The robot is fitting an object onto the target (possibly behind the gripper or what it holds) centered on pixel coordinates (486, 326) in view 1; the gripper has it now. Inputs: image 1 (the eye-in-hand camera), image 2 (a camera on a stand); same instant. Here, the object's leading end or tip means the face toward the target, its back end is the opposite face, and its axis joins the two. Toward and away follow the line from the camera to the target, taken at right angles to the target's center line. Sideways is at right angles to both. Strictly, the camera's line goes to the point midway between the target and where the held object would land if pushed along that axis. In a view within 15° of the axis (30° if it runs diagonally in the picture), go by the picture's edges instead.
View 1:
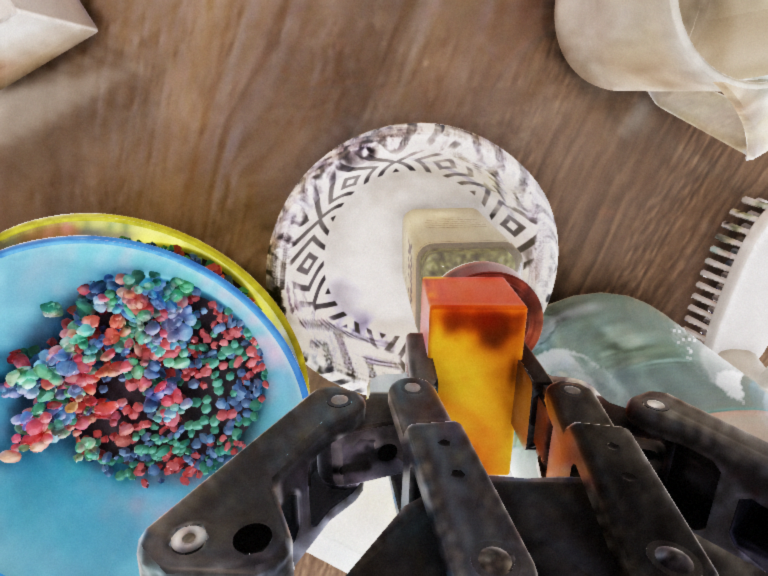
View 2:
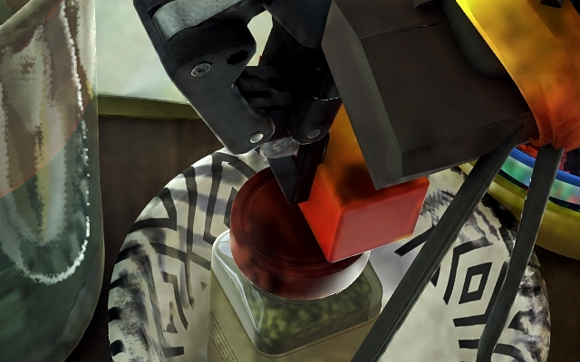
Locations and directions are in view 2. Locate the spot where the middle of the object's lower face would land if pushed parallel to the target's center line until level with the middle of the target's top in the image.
(327, 188)
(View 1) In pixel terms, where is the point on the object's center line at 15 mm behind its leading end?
(465, 374)
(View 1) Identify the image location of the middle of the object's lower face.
(458, 354)
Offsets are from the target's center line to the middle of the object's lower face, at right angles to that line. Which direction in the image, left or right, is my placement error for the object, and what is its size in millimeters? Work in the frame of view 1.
Left, 13 mm
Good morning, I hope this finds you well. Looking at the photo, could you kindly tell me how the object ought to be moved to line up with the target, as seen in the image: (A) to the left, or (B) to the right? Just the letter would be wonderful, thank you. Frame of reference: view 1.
B
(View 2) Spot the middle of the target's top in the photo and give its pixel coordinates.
(302, 217)
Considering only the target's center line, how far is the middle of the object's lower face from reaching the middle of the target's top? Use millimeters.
8 mm
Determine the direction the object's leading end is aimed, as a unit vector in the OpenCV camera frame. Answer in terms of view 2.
[-0.12, 0.56, 0.82]
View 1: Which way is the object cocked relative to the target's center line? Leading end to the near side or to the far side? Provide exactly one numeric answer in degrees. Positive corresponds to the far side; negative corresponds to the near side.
4
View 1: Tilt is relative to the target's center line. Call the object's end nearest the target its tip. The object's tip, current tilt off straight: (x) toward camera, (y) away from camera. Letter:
y
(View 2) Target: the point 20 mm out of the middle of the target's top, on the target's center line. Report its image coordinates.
(307, 178)
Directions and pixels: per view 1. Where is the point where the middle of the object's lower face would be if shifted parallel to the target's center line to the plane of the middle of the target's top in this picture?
(454, 343)
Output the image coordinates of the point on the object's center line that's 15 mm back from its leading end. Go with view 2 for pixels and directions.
(336, 145)
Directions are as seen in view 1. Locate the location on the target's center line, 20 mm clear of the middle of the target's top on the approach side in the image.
(500, 353)
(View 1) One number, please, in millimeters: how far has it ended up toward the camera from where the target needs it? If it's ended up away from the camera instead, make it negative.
-1 mm
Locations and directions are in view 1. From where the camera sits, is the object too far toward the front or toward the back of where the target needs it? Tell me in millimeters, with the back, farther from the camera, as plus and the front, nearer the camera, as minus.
+1 mm
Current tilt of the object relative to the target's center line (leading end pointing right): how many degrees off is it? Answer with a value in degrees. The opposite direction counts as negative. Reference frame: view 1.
1
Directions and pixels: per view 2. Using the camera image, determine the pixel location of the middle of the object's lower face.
(329, 173)
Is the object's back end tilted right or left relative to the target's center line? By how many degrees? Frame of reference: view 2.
4° right
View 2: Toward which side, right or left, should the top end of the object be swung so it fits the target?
left
